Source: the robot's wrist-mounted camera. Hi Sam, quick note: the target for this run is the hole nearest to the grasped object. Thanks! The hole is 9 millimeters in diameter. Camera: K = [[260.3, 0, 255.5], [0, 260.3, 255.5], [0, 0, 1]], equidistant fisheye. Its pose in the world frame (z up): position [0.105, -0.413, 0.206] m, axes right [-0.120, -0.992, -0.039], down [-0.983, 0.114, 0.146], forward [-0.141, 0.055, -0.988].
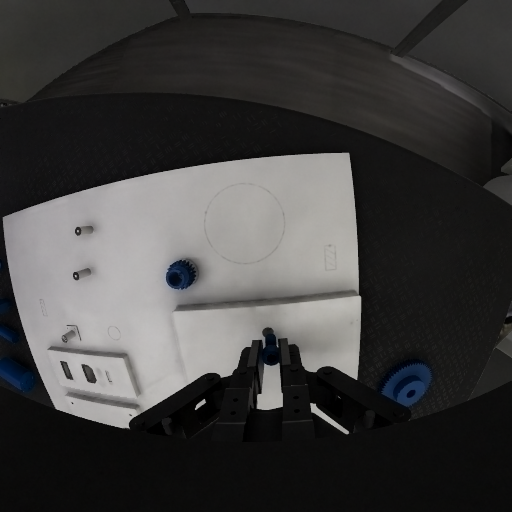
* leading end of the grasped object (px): (270, 337)
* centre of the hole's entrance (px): (268, 332)
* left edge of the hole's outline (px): (262, 332)
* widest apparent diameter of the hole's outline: 12 px
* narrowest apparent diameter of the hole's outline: 10 px
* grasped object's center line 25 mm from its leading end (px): (271, 355)
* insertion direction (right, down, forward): [0.04, -0.15, 0.99]
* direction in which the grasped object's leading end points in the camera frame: [0.03, -0.22, 0.97]
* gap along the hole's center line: 0.5 mm
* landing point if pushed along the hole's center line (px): (270, 337)
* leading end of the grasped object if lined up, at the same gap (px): (268, 333)
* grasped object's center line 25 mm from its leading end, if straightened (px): (271, 353)
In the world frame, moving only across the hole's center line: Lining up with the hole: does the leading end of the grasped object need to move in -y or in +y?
+y
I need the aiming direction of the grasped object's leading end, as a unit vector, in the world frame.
[0.08, 0.00, -1.00]
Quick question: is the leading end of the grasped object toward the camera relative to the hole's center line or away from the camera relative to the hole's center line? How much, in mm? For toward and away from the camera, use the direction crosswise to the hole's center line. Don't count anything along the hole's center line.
away, 4.1 mm
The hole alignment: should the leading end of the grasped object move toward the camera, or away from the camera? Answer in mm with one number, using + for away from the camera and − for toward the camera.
-4.1
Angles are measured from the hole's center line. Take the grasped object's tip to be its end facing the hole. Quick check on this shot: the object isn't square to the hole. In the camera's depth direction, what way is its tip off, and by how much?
Toward the camera, 4°
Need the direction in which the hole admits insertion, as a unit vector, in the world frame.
[0.00, 0.00, -1.00]
